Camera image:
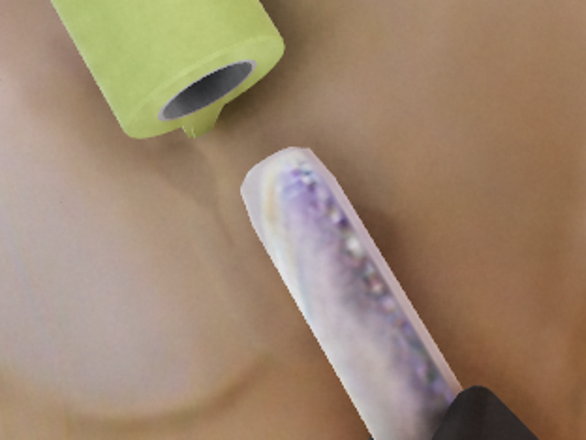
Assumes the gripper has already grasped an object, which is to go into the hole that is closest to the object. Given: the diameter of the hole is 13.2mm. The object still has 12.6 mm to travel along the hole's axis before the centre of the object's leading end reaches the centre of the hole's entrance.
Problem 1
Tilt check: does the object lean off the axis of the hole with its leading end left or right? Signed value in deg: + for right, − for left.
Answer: 0
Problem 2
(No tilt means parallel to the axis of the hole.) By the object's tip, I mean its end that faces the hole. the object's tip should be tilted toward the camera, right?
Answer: yes
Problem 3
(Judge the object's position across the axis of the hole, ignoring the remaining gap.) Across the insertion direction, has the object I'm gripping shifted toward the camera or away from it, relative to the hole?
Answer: It has shifted toward the camera.
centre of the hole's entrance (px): [207, 90]
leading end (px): [270, 161]
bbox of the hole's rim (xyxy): [162, 62, 252, 118]
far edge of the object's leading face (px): [274, 168]
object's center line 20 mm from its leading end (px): [354, 305]
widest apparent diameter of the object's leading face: 81 px
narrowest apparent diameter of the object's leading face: 17 px
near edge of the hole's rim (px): [200, 79]
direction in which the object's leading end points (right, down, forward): [-0.51, -0.83, 0.24]
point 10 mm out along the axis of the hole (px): [246, 156]
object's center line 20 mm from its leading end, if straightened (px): [355, 304]
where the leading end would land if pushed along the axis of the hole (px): [220, 77]
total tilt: 4°
